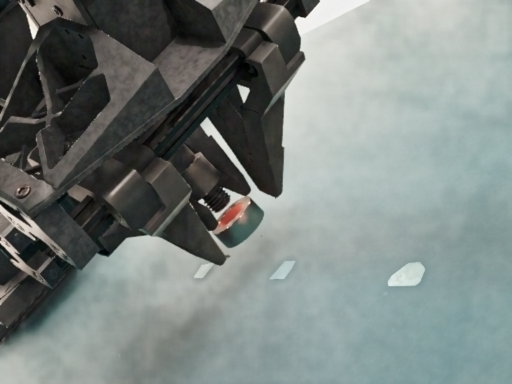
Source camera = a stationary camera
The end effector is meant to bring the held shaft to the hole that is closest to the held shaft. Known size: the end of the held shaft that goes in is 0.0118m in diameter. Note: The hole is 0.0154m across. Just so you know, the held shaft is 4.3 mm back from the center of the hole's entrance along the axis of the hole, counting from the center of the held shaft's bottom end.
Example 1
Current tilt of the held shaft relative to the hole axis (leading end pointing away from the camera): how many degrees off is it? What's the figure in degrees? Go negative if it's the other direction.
-2.3
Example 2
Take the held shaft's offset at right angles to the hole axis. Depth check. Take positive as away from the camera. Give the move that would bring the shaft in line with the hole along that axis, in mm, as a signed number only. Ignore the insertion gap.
-4.7
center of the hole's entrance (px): [230, 214]
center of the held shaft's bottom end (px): [224, 205]
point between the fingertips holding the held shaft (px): [219, 195]
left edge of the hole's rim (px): [219, 226]
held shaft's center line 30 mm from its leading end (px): [180, 161]
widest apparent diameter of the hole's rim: 32 px
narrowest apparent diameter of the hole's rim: 9 px
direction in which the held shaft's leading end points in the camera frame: [0.68, 0.69, 0.25]
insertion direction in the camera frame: [0.67, 0.69, 0.29]
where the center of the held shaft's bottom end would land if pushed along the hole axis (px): [230, 211]
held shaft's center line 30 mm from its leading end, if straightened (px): [180, 162]
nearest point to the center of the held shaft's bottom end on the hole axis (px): [224, 208]
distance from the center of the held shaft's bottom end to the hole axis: 4.8 mm
